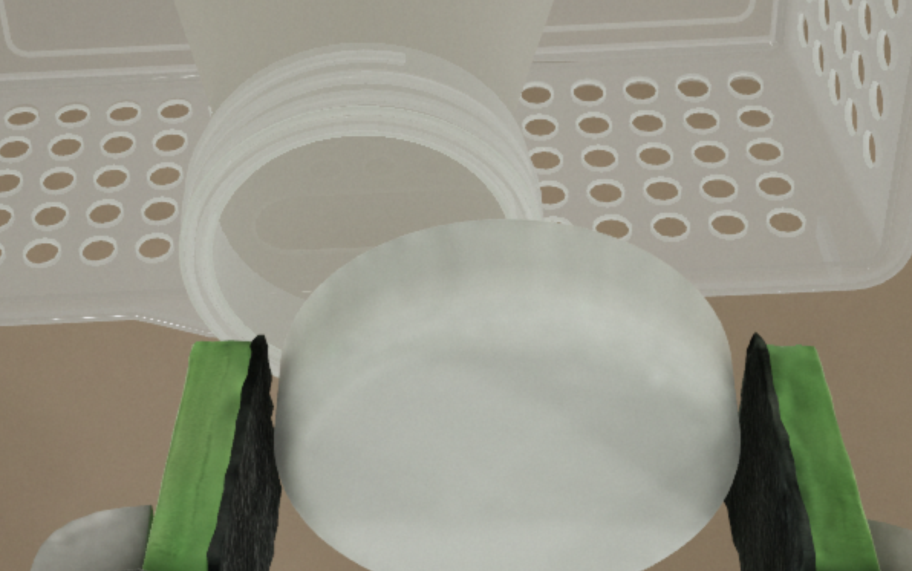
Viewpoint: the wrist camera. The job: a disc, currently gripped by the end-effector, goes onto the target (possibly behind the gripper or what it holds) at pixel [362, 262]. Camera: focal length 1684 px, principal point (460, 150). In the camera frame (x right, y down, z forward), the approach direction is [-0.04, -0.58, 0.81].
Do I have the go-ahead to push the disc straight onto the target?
No. Swing the disc's tail end 3° right and 6° closer to the camera, pivoting on its leading end. Shift the disc 16.6 mm left and 5.1 mm closer to the camera. Then slide it straight on.
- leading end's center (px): (505, 376)
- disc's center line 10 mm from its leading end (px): (506, 443)
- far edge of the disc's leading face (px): (507, 512)
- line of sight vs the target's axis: 39°
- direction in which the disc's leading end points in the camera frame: [0.01, -0.66, 0.75]
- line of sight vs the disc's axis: 49°
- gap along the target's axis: 16.1 mm
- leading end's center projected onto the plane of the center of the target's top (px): (496, 288)
